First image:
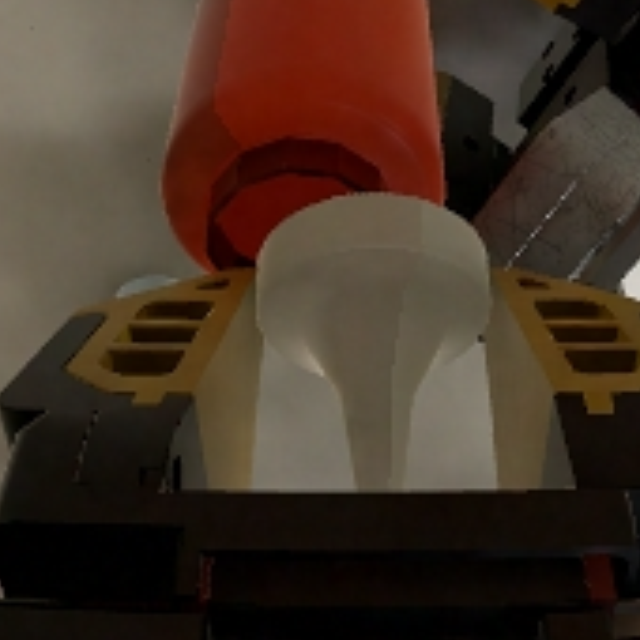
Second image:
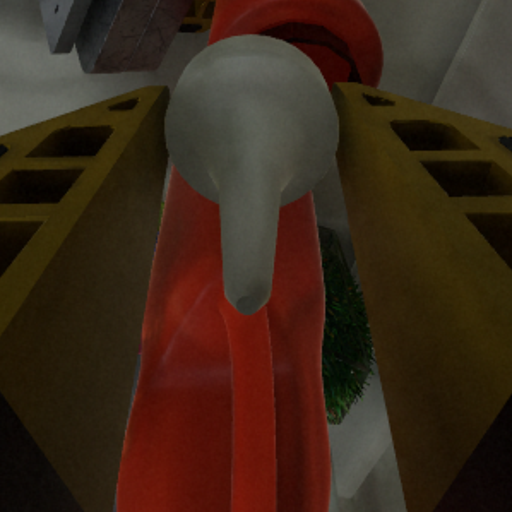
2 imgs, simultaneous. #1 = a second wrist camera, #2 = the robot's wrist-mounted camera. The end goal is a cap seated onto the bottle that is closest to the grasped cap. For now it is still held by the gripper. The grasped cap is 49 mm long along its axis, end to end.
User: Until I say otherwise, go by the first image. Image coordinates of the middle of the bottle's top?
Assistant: x=300, y=244
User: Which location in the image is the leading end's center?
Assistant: x=372, y=263
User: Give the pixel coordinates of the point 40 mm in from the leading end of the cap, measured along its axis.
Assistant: x=379, y=467
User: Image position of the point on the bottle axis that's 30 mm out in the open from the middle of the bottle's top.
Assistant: x=293, y=367
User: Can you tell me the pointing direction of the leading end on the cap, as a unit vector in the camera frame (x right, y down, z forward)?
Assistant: [-0.05, -0.82, 0.58]
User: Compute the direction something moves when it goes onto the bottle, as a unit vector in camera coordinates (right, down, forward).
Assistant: [-0.04, -0.69, 0.72]
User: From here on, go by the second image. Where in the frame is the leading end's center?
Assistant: x=251, y=107
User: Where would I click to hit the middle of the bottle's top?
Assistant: x=299, y=93
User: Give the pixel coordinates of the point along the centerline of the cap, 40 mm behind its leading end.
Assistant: x=248, y=241
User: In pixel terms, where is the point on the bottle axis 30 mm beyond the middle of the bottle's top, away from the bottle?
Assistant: x=317, y=193
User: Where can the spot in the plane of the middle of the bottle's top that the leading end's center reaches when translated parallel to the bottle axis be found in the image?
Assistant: x=251, y=94
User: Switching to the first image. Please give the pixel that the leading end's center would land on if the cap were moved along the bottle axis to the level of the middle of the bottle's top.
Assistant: x=371, y=244
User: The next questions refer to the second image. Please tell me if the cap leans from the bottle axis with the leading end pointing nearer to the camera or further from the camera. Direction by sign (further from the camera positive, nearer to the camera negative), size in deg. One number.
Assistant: 10.9
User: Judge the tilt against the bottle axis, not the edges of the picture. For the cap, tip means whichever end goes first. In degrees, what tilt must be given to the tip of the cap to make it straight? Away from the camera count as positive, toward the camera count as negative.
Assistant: -10.9°
